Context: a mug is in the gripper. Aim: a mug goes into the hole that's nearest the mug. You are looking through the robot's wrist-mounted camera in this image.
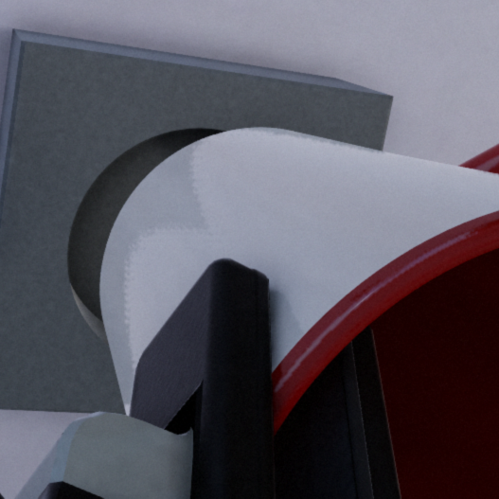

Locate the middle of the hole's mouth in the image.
[194, 252]
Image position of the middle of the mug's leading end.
[245, 272]
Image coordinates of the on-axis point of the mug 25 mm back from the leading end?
[286, 312]
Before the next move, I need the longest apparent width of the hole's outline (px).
253
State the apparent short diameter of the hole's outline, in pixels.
233
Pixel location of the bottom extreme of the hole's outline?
[194, 370]
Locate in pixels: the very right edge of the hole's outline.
[313, 243]
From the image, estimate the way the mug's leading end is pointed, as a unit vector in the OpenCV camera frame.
[-0.28, -0.20, 0.94]
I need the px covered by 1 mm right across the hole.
3.5
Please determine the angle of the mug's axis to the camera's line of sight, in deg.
26
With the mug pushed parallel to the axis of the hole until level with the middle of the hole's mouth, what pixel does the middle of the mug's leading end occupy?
[190, 210]
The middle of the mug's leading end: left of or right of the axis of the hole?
left
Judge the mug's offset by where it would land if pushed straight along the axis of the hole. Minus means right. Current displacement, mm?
1.1 mm
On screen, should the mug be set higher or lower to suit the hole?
lower
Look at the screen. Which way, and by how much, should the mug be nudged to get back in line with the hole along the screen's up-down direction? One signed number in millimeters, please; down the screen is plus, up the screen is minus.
+12.2 mm
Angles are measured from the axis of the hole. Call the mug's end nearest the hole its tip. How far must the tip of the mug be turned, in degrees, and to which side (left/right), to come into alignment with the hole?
2 degrees, right
